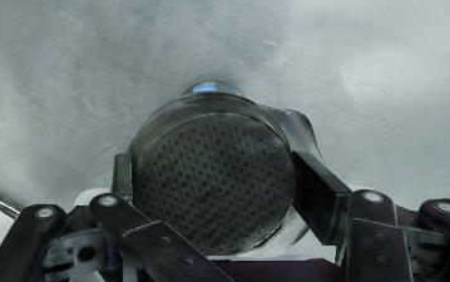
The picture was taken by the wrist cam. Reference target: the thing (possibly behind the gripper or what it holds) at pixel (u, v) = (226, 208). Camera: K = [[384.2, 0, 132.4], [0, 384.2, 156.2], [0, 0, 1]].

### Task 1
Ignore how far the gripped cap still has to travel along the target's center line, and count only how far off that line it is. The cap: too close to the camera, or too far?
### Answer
Too close

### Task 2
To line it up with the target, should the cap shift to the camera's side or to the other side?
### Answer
the other side

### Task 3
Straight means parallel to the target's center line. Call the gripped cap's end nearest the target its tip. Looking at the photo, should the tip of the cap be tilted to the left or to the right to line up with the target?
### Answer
To the right.

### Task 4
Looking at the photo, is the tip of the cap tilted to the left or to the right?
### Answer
To the left.

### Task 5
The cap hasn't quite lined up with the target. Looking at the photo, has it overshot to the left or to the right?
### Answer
It has overshot to the left.

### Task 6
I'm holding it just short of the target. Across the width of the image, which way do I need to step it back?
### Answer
To the right.
